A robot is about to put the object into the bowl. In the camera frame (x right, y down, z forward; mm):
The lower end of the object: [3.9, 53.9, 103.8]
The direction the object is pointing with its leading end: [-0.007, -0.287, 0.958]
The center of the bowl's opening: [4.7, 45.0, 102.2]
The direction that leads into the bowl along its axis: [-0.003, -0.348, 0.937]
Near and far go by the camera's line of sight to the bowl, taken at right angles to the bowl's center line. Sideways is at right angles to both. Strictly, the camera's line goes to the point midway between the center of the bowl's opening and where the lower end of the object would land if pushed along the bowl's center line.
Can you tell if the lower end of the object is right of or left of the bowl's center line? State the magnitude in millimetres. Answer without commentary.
1.3 mm left
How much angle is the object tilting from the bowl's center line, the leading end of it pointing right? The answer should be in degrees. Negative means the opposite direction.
-0.4
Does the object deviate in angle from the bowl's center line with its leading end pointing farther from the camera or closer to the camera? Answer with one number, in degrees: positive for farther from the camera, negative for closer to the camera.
+3.7
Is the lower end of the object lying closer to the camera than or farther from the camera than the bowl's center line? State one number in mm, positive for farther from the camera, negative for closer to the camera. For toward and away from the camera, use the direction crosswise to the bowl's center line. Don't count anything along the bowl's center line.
+8.8
